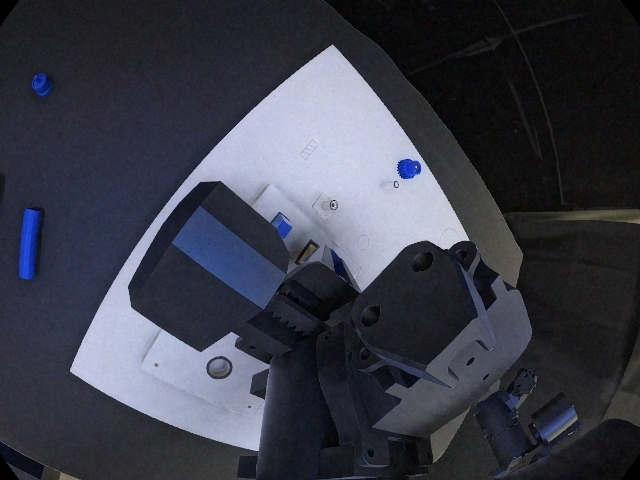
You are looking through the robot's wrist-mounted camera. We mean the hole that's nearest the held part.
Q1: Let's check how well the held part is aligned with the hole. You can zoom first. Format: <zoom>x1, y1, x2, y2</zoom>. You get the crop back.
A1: <zoom>260, 200, 360, 300</zoom>
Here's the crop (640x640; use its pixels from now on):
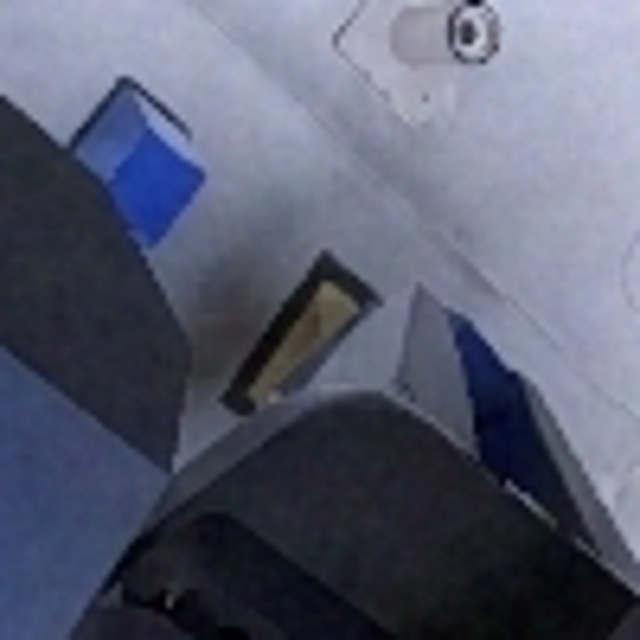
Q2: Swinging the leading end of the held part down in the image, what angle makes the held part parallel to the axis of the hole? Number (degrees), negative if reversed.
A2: 7
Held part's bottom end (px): (341, 366)
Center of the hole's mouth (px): (311, 358)
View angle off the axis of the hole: 30°
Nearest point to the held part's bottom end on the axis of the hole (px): (352, 369)
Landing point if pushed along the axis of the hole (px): (301, 355)
